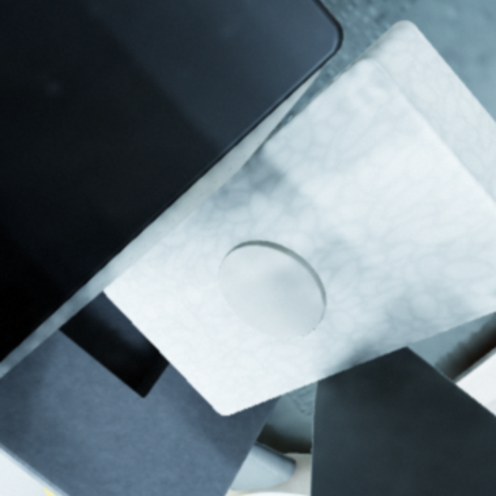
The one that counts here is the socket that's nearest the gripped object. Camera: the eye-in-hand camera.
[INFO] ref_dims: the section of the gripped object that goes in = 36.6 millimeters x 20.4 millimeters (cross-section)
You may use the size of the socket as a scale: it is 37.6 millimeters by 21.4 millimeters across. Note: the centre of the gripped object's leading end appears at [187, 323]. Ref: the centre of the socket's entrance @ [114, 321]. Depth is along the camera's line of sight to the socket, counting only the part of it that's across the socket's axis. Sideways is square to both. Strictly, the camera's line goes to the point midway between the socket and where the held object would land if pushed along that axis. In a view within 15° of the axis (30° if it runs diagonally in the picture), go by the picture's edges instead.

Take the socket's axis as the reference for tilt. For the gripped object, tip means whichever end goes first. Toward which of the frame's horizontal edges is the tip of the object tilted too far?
Toward the bottom edge
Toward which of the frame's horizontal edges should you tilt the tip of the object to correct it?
Toward the top edge
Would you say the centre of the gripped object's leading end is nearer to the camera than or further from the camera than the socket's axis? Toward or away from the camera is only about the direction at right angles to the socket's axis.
Further
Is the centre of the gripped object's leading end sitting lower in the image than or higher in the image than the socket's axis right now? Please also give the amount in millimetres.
Lower, 9.1 mm
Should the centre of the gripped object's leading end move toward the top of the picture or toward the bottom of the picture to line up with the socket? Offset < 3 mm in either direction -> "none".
Up
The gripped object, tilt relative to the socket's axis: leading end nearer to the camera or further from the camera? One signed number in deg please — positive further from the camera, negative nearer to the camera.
-14.8
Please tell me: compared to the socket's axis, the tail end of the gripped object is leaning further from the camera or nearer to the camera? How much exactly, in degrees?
Further, 14.8°
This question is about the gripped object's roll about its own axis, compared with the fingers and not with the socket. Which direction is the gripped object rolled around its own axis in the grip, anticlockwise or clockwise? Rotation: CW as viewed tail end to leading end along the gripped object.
Clockwise
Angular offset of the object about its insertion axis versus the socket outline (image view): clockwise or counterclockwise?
clockwise
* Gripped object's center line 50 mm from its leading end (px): [360, 214]
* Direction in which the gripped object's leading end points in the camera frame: [-0.58, 0.45, 0.68]
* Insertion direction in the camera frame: [-0.43, 0.31, 0.85]
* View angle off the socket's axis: 17.5°
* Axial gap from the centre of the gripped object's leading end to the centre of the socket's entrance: 33.4 mm
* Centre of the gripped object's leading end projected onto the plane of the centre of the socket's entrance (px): [141, 345]
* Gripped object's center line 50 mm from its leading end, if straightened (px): [319, 259]
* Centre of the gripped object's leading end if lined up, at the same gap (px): [153, 293]
